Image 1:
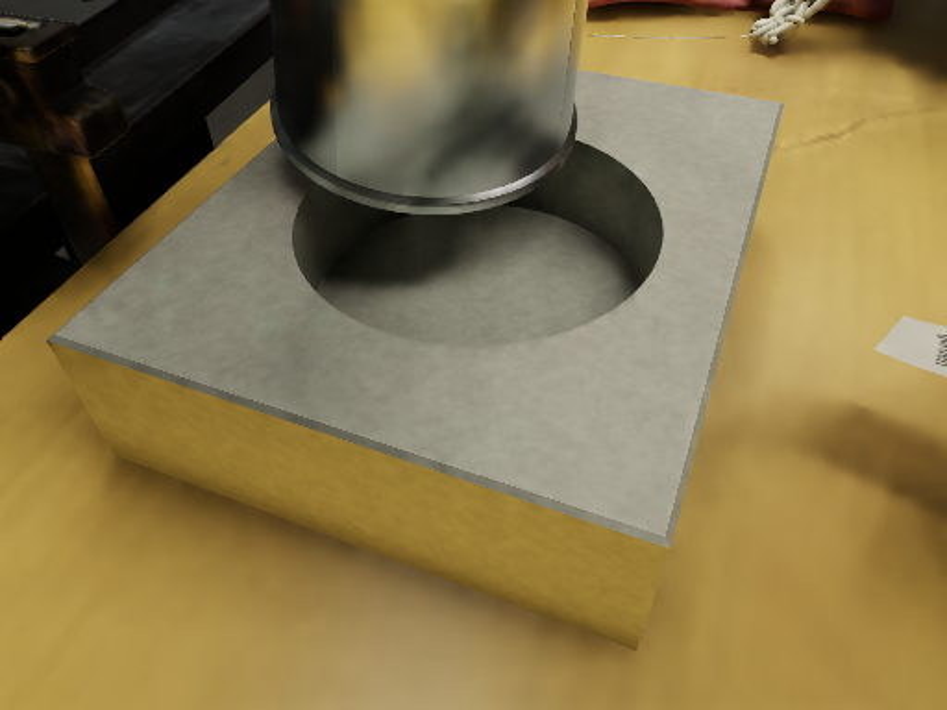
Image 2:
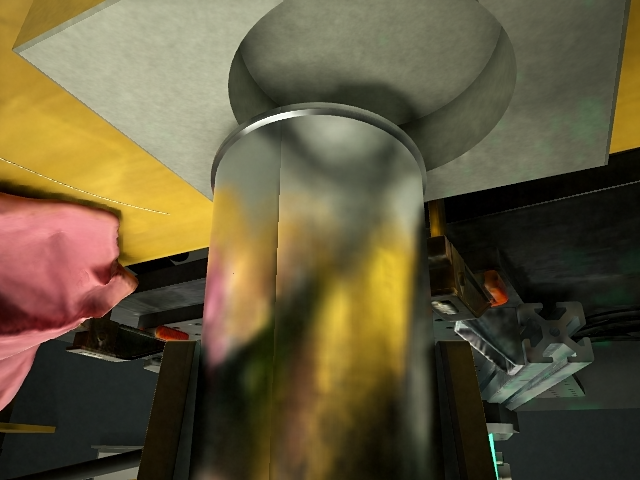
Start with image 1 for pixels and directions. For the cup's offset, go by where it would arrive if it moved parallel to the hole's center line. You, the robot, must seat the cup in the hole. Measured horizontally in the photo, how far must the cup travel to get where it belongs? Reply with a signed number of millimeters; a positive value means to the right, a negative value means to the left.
+9 mm
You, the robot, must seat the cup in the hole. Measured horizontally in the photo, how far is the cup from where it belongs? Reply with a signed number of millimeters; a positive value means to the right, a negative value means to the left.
-9 mm
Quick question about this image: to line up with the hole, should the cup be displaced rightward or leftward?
It should be displaced rightward.
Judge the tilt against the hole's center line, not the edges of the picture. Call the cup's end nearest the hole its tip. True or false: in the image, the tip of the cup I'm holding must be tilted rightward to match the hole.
True
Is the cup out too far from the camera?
Yes
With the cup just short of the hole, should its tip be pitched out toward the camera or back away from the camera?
Out toward the camera
